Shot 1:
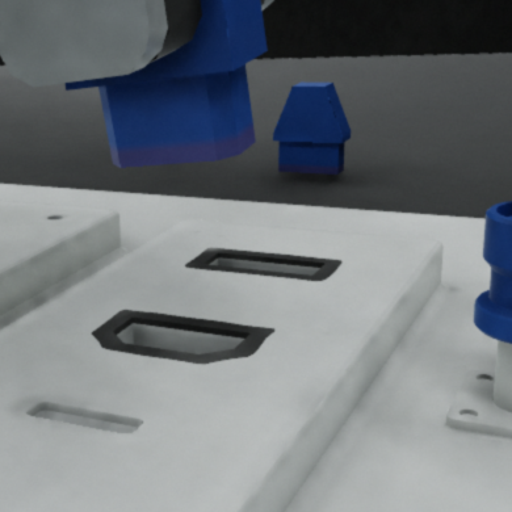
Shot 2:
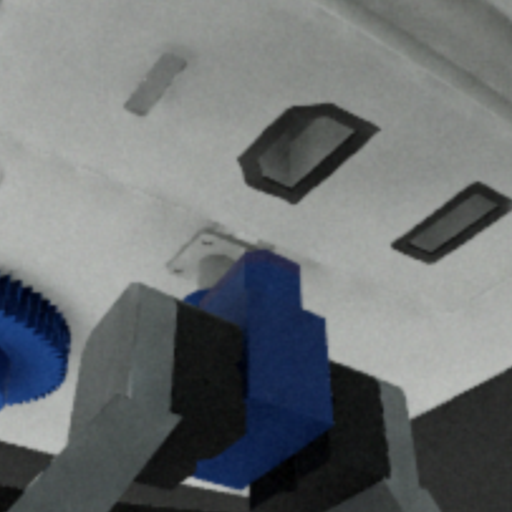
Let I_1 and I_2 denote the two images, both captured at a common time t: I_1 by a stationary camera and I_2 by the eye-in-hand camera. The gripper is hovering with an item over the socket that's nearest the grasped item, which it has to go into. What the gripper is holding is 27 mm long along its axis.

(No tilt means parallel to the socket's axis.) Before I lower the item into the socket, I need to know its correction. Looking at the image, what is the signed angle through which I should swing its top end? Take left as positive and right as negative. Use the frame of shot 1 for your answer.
-8°
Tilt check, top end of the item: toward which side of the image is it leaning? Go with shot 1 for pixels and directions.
Left
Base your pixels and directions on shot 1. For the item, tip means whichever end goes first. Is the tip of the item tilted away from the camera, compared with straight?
Yes
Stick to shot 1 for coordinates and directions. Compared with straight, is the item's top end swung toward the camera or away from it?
The top end is swung toward the camera.
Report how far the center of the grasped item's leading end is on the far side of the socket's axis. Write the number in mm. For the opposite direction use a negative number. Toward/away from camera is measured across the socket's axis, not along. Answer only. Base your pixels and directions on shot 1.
-9.3
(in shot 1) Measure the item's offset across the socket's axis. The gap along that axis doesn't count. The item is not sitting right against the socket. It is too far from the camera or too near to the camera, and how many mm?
Too near to the camera, by 9.3 mm.
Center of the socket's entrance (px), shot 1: [175, 336]
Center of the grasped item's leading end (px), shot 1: [180, 155]
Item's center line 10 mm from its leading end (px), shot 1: [166, 74]
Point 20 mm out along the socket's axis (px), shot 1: [172, 196]
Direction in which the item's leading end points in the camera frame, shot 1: [0.19, 0.92, 0.34]
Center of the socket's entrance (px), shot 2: [300, 152]
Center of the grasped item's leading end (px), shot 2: [244, 287]
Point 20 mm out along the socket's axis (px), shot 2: [306, 248]
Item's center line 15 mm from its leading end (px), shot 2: [244, 372]
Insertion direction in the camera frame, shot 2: [-0.04, -0.81, 0.59]
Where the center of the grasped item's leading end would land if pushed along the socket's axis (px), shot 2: [244, 150]
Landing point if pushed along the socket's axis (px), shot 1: [184, 361]
